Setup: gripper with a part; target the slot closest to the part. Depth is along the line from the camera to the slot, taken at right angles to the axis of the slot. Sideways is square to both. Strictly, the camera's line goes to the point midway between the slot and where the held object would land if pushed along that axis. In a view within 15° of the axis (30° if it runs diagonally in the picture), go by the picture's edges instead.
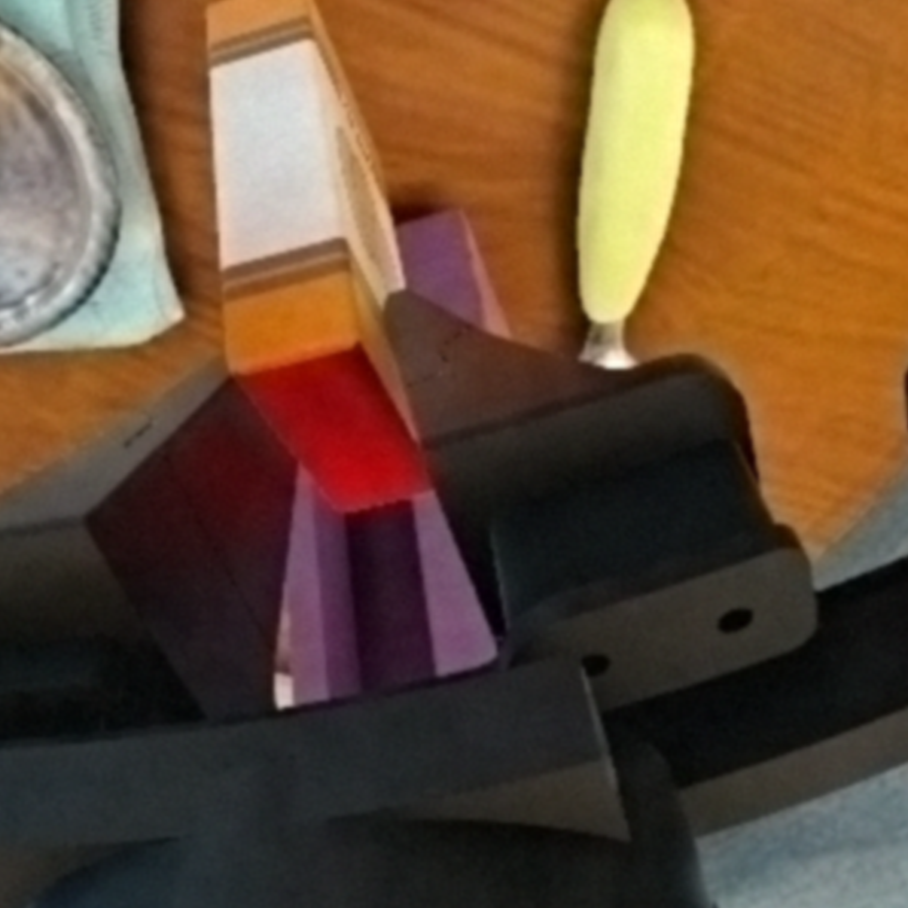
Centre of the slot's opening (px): [366, 544]
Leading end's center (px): [361, 320]
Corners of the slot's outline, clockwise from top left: [304, 395], [394, 373], [443, 719], [331, 739]
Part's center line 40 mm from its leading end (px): [288, 181]
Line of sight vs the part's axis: 35°
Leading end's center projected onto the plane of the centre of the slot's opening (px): [411, 412]
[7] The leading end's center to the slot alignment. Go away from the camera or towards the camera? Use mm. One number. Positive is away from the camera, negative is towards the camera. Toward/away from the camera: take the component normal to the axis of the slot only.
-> -21
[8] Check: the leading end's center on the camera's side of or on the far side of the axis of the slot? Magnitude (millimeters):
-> Far side, 21 mm
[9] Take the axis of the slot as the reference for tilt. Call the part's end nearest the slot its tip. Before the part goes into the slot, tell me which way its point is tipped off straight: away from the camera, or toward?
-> Away
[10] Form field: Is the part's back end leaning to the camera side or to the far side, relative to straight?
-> The back end leans 4° to the camera side.
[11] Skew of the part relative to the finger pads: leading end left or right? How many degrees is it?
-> 0°
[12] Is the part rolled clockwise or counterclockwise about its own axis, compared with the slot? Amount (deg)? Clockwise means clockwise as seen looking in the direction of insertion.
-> Counterclockwise, 1°
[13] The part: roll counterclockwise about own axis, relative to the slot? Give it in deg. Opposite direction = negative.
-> 1
